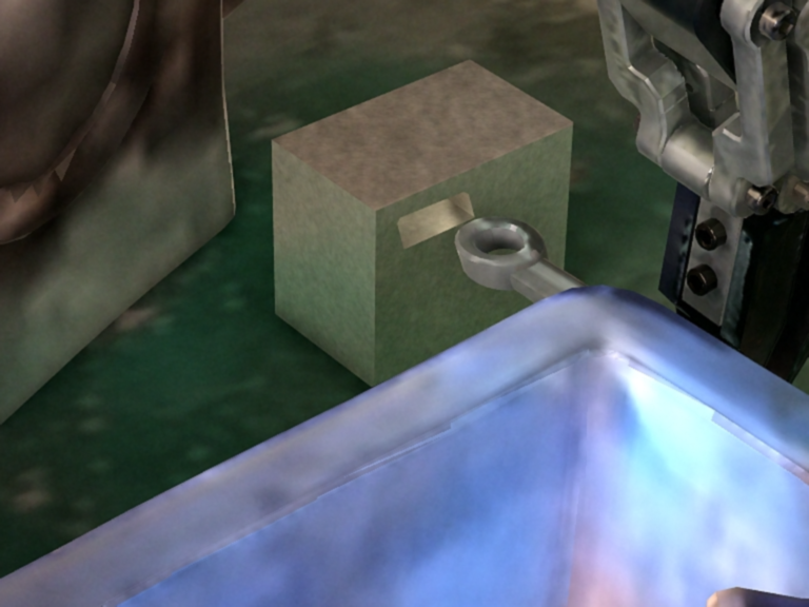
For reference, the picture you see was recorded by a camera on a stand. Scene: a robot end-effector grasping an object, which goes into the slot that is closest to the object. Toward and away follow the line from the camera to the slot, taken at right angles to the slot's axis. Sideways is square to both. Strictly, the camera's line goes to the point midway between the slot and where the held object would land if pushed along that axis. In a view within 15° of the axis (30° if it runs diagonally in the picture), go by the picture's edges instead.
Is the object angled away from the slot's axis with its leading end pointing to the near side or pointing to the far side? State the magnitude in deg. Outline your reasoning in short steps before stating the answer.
If it were straight, the object would be seen about 52° from end-on
It's seen about 53° from end-on
Its rear end leans 53 - 52 = 1° to the far side, so its leading end points to the near side
Final answer: 1 degree to the near side
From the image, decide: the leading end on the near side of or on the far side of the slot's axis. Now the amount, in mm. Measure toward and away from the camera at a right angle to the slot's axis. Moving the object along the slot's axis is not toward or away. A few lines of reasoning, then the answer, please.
Leading end at [471, 230], slot at [436, 218]
Gap along the axis ≈ 13.8 mm
Pushed straight in, it lands at [428, 201]
Its miss has a component of 16.1 px to the near side
Scale that way ≈ 3.02 px/mm
Offset = 16.1 / 3.02 = 5.3 mm
Final answer: 5.3 mm to the near side
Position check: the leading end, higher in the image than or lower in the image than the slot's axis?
Higher
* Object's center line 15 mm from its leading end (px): [521, 263]
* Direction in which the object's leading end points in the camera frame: [-0.65, -0.46, 0.60]
